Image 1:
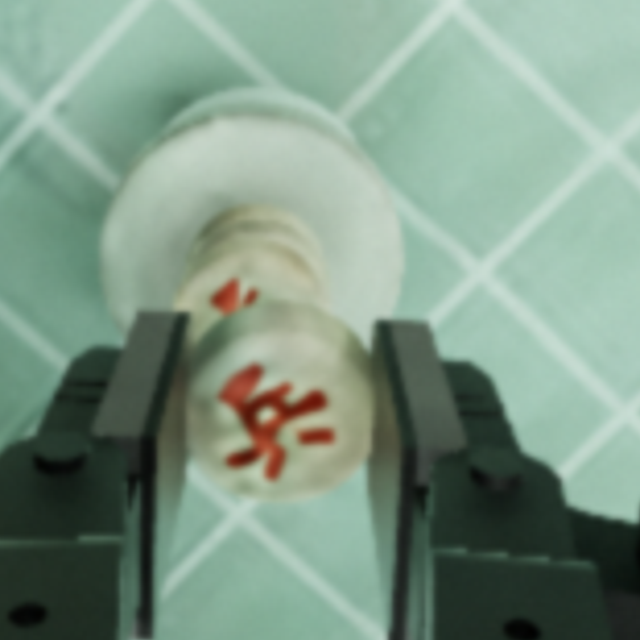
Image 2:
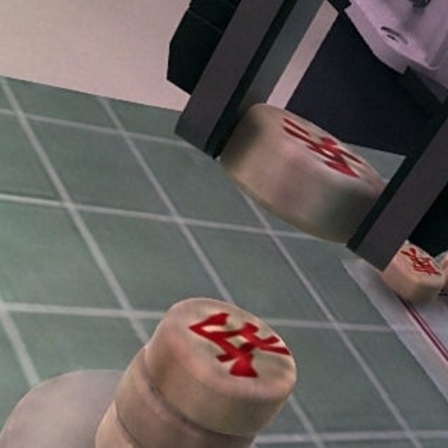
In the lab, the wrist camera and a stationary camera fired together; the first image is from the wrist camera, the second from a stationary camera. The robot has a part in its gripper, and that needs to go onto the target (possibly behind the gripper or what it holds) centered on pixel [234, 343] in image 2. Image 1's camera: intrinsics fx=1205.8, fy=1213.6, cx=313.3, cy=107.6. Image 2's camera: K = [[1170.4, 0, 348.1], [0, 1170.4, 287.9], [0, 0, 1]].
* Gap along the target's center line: 30.0 mm
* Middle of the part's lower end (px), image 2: (286, 199)
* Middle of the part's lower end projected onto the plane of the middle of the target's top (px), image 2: (201, 341)
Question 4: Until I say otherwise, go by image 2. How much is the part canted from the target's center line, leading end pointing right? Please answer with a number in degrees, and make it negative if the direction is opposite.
-1
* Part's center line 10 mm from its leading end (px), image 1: (279, 425)
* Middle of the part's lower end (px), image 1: (280, 380)
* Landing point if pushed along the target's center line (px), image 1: (280, 301)
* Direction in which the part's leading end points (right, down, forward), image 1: [-0.01, -0.35, 0.94]
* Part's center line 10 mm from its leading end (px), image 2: (320, 145)
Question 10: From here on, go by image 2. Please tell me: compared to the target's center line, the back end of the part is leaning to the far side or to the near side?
Far side
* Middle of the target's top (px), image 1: (249, 330)
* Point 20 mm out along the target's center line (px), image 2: (290, 253)
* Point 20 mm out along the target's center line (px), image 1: (246, 383)
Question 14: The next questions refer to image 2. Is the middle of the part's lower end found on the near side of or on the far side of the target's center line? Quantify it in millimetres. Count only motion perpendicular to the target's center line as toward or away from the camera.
Near side, 4.7 mm
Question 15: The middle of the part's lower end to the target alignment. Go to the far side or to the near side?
Far side
